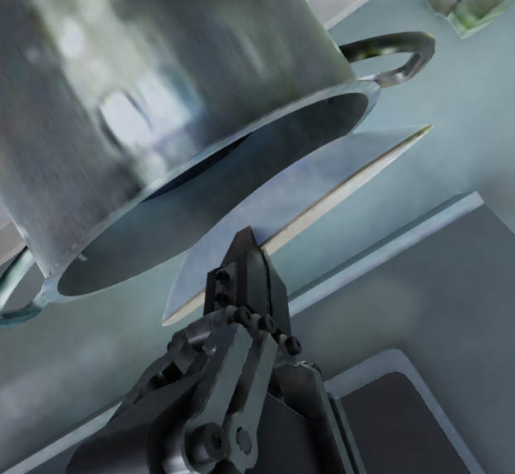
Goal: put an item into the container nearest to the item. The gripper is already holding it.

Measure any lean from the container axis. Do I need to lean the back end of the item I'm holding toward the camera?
No.

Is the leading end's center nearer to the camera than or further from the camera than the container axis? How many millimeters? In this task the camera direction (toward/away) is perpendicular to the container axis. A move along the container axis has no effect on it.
Can't tell exactly from this view: probably between 14 mm nearer and 3 mm further. A closer look or another angle would help.

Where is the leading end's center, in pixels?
[263, 202]

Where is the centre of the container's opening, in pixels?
[220, 207]

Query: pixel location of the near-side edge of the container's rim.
[181, 173]

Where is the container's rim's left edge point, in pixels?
[85, 294]

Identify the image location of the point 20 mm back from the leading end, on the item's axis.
[281, 224]

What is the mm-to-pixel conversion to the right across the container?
1.4

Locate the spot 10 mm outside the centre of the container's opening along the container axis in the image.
[228, 219]

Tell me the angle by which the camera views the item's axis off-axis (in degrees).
82

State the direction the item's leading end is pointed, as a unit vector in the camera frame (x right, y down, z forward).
[-0.59, -0.80, 0.11]

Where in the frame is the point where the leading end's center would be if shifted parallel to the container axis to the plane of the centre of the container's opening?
[253, 185]

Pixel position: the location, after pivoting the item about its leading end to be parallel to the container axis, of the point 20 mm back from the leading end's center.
[279, 226]
